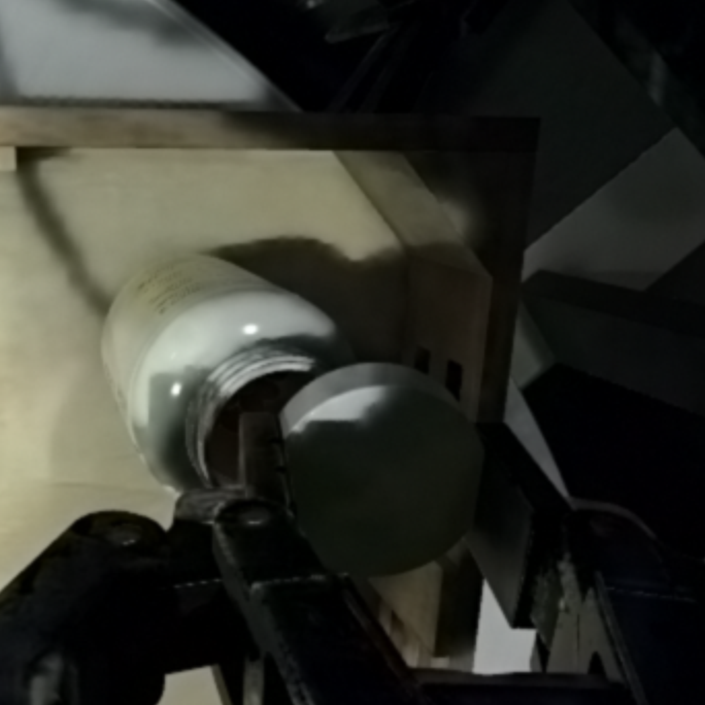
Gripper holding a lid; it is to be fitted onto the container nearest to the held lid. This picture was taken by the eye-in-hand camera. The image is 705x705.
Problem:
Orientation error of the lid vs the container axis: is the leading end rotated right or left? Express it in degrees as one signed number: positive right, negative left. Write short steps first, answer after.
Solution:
Leading end at (368, 459)
10 mm back along its center line: (377, 483)
If it were straight, that would be at (390, 478)
The difference has a component of 11.8 px left
At about 5.12 px/mm, that's 11.8 / 5.12 = 2.3 mm
Its back end leans asin(2.3 / 10) = 13° that way, so its leading end points right
Answer: 13
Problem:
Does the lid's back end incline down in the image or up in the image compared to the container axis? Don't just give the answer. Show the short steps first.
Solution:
Leading end at (368, 459)
10 mm back along its center line: (377, 483)
If it were straight, that would be at (390, 478)
The difference has a component of 4.7 px down in the image
At about 5.09 px/mm, that's 4.7 / 5.09 = 0.9 mm
Its back end leans asin(0.9 / 10) = 5° that way, so its leading end points up in the image
Answer: down
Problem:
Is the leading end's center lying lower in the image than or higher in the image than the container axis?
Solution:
higher
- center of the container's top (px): (283, 442)
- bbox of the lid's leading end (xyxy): [264, 362, 472, 547]
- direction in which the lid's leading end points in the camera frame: [0.03, -0.37, 0.93]
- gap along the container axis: 15.0 mm
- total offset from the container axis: 12.4 mm
